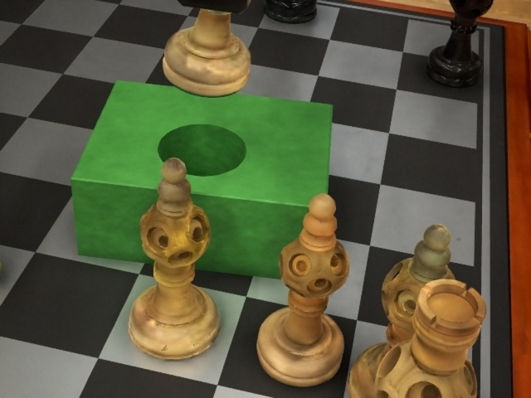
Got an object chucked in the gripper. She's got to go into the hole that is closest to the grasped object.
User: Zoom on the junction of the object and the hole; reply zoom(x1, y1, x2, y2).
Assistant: zoom(90, 10, 340, 260)
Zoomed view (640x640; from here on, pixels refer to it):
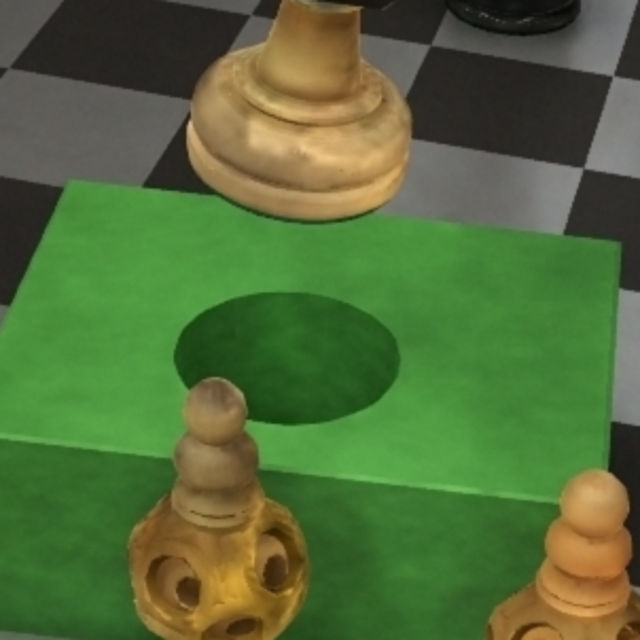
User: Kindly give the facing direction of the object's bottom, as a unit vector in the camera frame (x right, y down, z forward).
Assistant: [-0.18, 0.74, 0.64]
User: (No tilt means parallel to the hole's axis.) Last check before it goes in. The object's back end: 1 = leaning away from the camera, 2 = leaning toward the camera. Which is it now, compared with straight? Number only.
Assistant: 2
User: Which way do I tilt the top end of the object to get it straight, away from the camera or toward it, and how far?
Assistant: Away from the camera, 2 degrees
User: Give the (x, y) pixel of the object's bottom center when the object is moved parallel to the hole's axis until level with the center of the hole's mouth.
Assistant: [289, 353]
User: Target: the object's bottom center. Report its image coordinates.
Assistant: [294, 163]
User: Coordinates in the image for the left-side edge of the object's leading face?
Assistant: [183, 149]
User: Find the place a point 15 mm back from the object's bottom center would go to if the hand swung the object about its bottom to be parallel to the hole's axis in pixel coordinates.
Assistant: [297, 61]
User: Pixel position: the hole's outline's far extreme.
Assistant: [290, 291]
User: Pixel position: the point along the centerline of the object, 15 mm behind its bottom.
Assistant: [310, 64]
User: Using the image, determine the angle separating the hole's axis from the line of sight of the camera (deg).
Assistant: 54
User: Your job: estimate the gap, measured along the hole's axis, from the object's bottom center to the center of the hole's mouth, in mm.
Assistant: 30.7
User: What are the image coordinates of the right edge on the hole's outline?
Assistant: [401, 359]
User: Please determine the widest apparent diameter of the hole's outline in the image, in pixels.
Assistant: 226
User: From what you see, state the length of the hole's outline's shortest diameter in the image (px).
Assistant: 133
